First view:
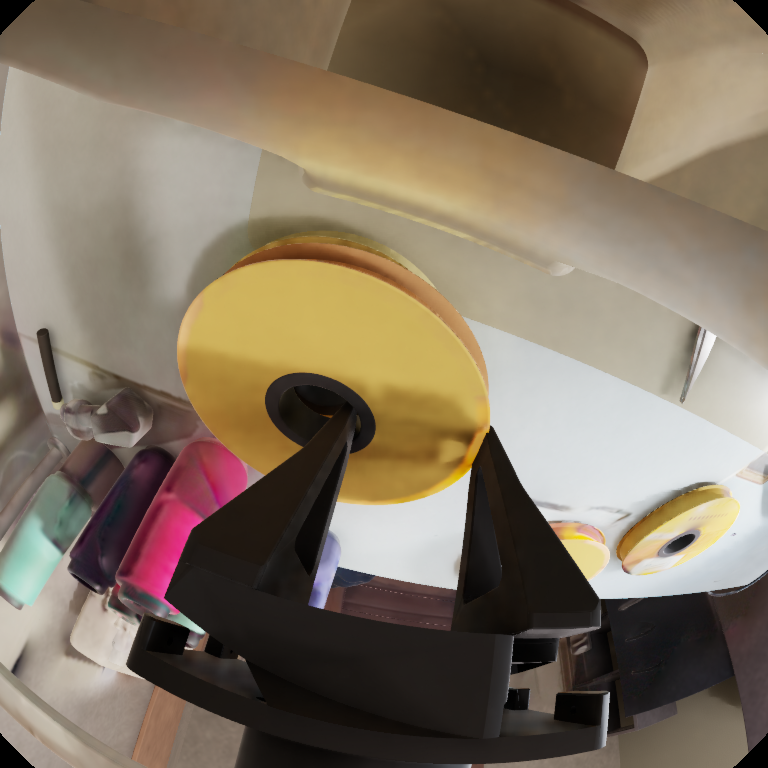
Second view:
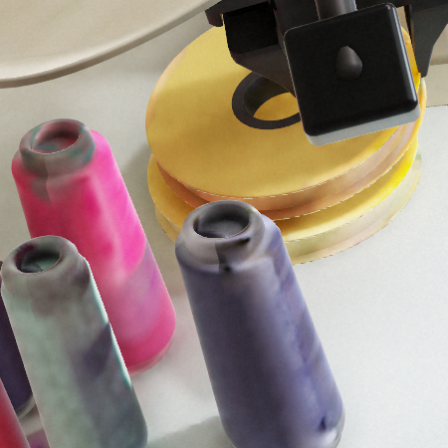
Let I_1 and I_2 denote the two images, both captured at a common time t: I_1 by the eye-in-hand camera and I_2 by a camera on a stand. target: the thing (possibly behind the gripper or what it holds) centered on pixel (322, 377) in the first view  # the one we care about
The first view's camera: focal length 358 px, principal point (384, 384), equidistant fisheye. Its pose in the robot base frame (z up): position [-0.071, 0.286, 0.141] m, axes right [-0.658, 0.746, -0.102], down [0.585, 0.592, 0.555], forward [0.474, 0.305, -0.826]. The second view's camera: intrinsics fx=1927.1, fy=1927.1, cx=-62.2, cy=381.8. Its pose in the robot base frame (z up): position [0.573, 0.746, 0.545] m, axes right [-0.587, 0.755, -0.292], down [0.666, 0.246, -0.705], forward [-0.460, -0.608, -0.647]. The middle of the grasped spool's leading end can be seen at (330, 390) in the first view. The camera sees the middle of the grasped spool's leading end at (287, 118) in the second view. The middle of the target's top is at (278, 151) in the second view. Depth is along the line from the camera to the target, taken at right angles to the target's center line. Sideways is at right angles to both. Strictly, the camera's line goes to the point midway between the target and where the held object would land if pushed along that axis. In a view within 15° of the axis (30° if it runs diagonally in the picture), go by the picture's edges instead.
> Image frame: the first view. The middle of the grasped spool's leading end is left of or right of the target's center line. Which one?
right

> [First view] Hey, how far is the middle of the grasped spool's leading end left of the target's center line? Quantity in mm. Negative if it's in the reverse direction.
-5.3

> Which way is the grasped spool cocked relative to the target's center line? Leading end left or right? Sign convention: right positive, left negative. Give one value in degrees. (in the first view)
1

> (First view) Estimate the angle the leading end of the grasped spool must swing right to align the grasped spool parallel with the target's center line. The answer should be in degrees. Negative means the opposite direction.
-1

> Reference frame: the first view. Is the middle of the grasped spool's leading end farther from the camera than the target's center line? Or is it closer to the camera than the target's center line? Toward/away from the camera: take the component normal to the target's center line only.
closer

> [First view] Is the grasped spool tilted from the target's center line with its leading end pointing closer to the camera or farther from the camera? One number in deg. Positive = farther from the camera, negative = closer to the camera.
-8

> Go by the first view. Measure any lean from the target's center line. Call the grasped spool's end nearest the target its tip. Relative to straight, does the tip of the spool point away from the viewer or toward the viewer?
toward
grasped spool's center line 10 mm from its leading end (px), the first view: (323, 408)
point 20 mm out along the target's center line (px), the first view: (310, 405)
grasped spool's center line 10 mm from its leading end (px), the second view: (282, 102)
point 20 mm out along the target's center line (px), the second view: (270, 116)
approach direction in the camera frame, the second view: [0.29, 0.70, 0.65]
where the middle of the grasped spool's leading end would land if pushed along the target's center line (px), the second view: (292, 143)
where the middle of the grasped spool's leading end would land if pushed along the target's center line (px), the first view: (337, 372)

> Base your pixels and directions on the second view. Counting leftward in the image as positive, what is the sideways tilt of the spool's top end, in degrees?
4°
